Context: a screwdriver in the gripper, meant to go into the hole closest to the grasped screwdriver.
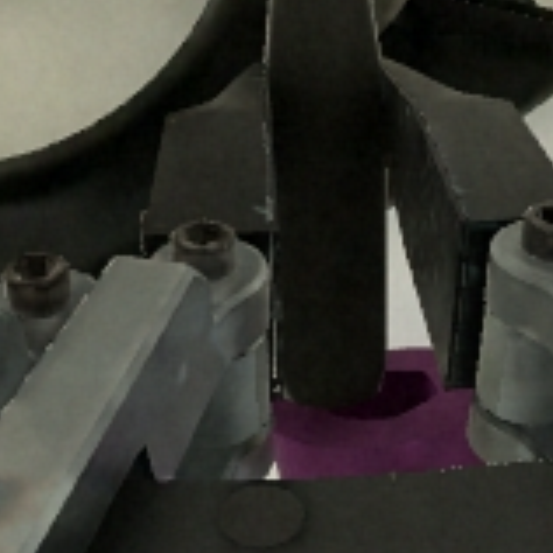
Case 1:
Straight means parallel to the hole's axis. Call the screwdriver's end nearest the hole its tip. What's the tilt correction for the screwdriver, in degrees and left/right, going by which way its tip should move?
7.9° right

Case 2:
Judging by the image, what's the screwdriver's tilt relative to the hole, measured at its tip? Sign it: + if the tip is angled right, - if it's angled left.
-7.9°

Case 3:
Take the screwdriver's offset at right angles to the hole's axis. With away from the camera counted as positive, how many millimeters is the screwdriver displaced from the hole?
-3.1 mm

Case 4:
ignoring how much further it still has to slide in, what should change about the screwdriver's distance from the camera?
make it farther

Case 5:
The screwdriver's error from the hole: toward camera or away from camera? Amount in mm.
Toward camera, 3.1 mm.

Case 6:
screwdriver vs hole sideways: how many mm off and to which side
8.1 mm, left

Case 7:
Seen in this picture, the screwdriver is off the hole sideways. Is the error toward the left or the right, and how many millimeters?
Toward the left, 8.1 mm

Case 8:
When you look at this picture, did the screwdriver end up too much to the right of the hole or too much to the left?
left
